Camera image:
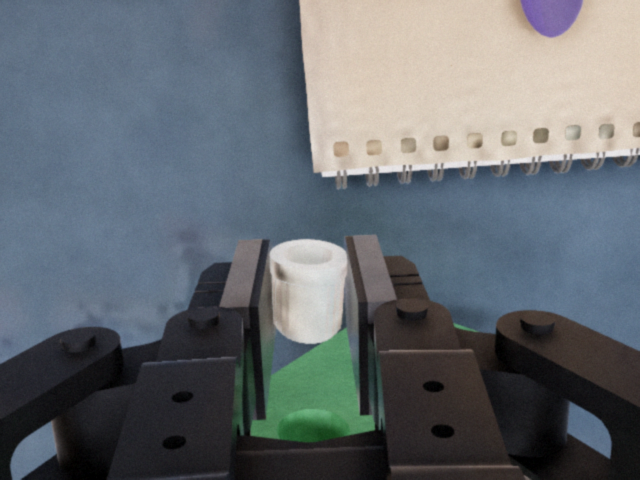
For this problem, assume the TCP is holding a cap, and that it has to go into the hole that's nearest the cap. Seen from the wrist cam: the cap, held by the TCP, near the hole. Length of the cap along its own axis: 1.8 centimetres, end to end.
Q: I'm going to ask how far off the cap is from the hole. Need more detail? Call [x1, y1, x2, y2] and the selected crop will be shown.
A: [150, 190, 440, 480]
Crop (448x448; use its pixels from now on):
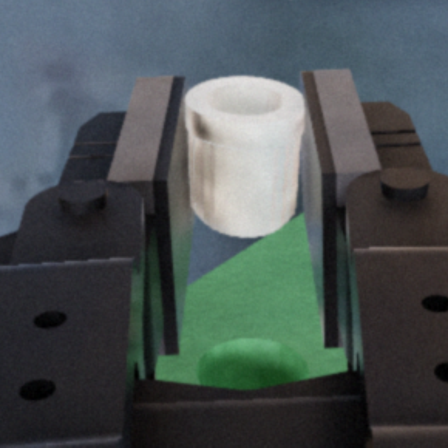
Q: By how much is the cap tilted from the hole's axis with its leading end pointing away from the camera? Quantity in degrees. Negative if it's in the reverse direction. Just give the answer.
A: 0
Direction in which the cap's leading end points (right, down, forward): [-0.03, 0.93, 0.38]
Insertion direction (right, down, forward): [-0.02, 0.93, 0.37]
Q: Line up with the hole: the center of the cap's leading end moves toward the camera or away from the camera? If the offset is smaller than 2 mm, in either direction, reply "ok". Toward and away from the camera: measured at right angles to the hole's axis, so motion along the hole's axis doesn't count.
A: Toward
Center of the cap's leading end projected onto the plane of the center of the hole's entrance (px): x=241, y=360
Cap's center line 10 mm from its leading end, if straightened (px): x=244, y=151
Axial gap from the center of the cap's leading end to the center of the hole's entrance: 24 mm
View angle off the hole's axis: 54°
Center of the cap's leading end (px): x=243, y=216
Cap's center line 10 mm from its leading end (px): x=245, y=151
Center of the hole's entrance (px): x=252, y=371
